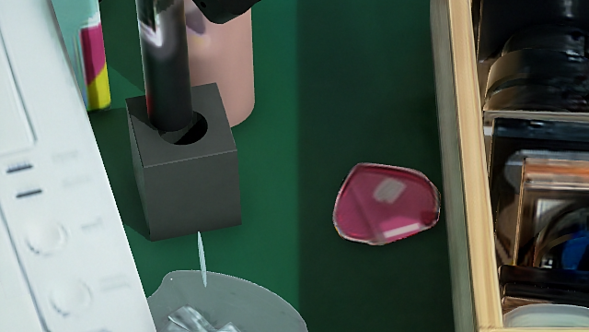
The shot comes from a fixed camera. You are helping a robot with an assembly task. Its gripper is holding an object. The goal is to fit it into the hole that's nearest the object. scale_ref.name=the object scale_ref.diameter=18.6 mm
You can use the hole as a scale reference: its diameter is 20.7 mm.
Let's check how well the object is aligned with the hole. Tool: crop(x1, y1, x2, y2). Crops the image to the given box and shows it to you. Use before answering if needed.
crop(60, 0, 280, 220)
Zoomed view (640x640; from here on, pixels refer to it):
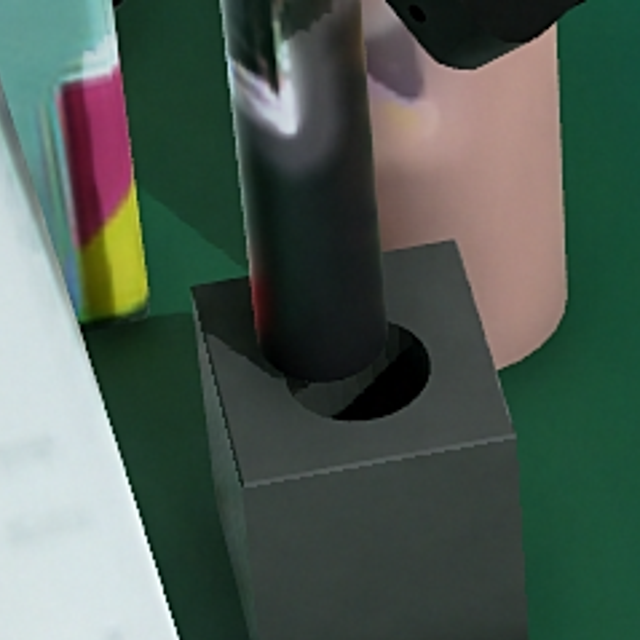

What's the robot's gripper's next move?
Shift the object 4.5 mm to the right and 5.6 mm toward the viewer. Then push it straight in.

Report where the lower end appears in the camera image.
(323, 339)

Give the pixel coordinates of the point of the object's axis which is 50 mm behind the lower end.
(298, 77)

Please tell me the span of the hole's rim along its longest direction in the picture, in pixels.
147 px

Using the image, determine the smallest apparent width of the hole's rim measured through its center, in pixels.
103 px

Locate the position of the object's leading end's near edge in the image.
(327, 385)

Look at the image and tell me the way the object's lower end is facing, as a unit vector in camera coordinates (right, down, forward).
[0.02, 0.69, 0.72]

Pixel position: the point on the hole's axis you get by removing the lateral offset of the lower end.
(357, 363)

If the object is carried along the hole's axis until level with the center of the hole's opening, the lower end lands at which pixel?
(323, 344)
